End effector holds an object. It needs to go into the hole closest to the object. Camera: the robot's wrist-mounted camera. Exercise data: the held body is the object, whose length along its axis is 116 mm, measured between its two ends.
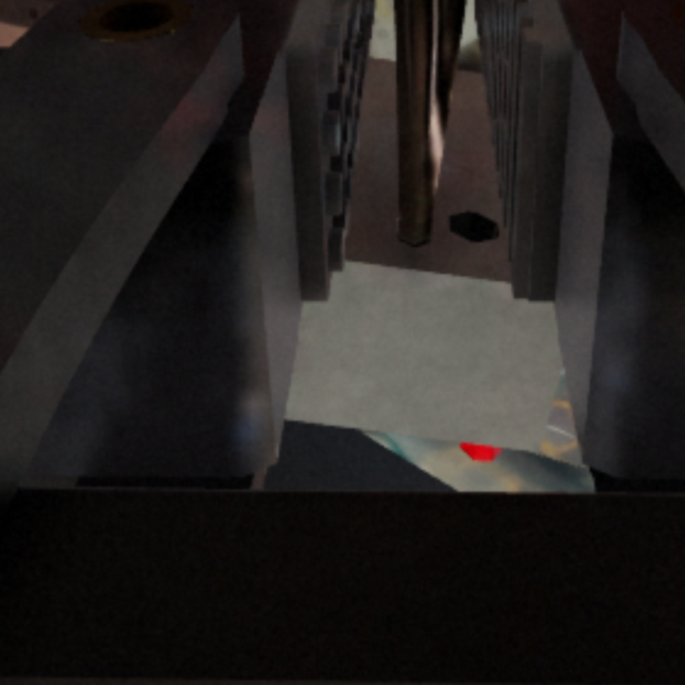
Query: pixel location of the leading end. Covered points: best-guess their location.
[414, 236]
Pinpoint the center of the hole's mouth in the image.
[473, 226]
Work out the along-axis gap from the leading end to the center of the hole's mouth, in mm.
1.5 mm
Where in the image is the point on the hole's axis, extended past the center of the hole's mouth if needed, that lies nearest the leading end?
[475, 218]
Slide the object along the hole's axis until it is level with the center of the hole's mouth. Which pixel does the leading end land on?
[412, 244]
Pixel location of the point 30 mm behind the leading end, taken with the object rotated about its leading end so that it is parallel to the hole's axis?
[449, 47]
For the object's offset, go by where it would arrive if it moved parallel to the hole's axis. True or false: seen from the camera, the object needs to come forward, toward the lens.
False
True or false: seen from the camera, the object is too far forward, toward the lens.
True
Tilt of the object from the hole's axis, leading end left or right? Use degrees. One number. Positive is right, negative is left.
7
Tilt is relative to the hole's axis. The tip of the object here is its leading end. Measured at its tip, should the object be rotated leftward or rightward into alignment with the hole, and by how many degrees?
Leftward, 7°
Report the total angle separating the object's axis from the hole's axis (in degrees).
7°
